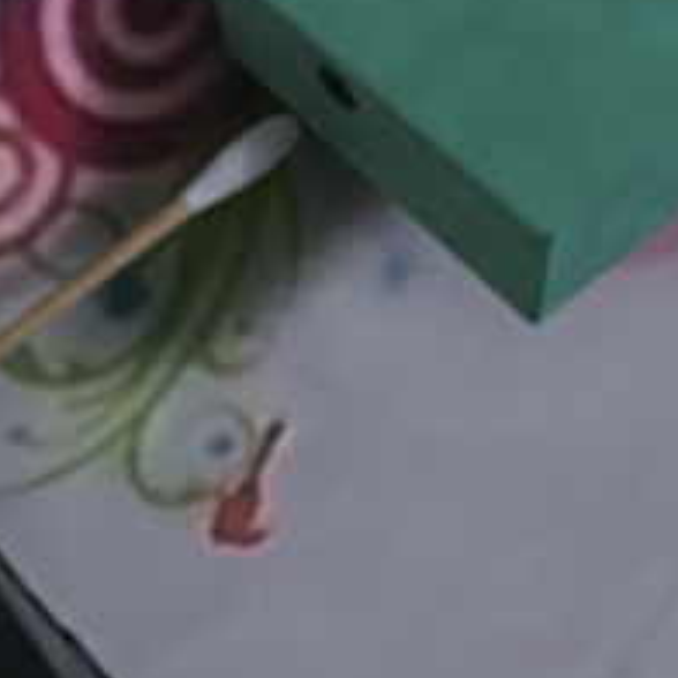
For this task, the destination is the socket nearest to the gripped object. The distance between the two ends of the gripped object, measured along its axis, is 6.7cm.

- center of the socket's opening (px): [336, 87]

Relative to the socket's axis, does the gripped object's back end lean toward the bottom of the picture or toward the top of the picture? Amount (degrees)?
3° up

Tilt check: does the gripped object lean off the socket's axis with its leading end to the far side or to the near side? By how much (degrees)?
4° to the near side

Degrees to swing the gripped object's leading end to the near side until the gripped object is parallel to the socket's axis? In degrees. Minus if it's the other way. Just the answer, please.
-4
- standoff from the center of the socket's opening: 0.0028 m

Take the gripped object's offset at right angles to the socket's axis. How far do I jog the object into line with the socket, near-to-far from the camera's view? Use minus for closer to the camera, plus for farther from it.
-5.6 mm

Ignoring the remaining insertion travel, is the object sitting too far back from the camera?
Yes.
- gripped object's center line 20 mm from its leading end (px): [117, 256]
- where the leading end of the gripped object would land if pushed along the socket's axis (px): [322, 99]
